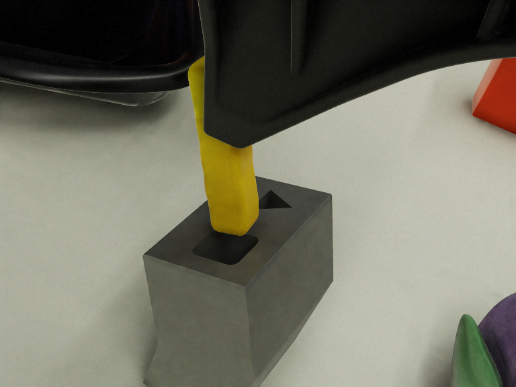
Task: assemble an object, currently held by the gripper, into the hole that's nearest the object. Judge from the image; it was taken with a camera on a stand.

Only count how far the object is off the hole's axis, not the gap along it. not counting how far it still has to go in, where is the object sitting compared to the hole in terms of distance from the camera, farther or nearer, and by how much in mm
farther, 6.3 mm
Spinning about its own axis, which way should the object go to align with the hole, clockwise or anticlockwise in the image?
It should go clockwise.
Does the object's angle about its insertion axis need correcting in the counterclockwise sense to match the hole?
No.
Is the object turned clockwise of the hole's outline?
No.
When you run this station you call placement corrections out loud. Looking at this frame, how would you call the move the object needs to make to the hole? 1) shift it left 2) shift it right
1
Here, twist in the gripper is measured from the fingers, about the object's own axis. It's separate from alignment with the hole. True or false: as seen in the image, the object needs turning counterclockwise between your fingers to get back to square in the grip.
False
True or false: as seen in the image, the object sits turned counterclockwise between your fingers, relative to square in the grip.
True
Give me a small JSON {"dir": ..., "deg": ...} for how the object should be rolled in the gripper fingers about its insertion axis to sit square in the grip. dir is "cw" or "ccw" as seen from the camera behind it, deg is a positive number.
{"dir": "cw", "deg": 5}
